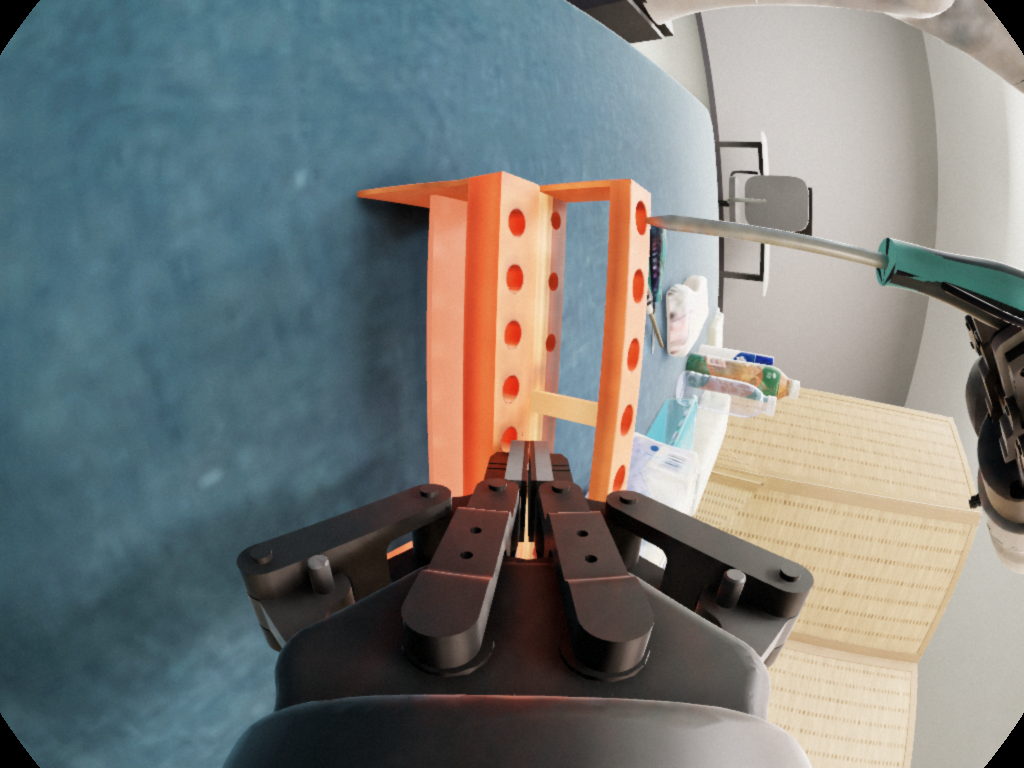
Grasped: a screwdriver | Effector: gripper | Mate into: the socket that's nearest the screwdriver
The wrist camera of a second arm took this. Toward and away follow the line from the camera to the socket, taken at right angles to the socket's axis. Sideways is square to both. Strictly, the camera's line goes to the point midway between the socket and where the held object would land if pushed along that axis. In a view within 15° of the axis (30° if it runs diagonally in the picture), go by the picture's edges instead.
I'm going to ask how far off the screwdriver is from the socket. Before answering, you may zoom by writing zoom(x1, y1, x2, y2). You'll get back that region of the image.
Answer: zoom(600, 170, 700, 270)
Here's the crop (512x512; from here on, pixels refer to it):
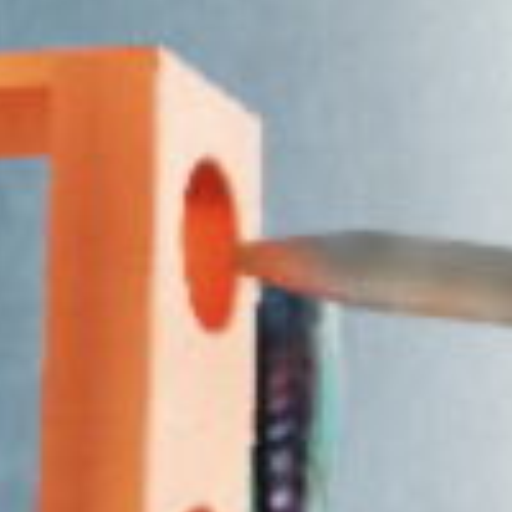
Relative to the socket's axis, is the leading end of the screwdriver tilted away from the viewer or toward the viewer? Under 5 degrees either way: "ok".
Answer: Toward
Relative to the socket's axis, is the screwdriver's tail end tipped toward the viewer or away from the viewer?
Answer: Away
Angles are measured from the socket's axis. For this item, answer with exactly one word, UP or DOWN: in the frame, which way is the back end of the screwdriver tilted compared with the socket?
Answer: DOWN
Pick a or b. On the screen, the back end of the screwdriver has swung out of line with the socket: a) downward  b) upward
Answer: a
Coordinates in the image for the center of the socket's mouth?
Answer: (213, 246)
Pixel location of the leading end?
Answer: (230, 257)
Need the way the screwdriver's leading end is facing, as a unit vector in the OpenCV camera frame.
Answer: [-0.92, -0.16, 0.37]
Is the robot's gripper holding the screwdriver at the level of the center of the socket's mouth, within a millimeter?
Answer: Yes
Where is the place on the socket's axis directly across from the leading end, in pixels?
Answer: (223, 246)
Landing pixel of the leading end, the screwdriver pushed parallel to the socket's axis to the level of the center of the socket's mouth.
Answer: (220, 257)
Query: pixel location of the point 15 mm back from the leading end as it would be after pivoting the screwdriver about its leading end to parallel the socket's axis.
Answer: (434, 261)
